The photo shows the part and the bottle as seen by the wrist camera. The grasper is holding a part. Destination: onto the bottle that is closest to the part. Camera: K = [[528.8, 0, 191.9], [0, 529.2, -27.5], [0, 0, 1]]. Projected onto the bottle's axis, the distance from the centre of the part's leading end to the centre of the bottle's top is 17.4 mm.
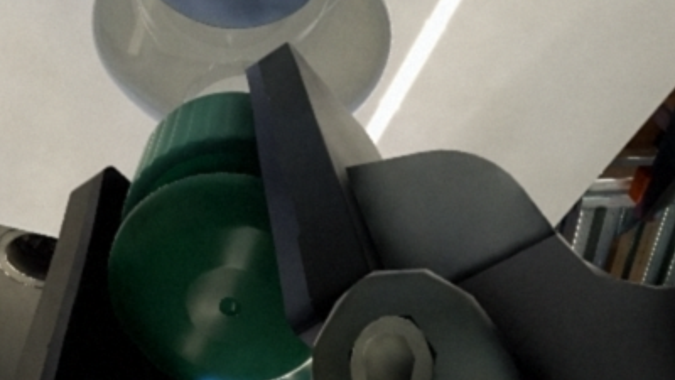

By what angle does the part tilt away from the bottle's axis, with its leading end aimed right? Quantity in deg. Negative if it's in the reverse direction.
4

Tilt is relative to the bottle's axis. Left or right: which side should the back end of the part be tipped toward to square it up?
Right

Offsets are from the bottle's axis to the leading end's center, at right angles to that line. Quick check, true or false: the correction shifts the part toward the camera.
False

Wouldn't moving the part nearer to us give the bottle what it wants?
No

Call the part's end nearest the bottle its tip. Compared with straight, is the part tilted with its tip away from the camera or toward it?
It's tilted with its tip away from the camera.

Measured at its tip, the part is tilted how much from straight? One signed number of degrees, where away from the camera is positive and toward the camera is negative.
+13°

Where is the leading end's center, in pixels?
(237, 183)

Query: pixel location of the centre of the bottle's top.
(247, 114)

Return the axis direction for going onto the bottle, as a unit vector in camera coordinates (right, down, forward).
[0.03, -0.42, 0.91]

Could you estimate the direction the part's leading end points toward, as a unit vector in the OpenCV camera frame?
[0.12, -0.22, 0.97]

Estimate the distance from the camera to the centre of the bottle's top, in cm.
9.9 cm

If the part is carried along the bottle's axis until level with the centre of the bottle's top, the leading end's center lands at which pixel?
(233, 107)

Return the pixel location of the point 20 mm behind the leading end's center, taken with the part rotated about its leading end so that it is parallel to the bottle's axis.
(245, 321)
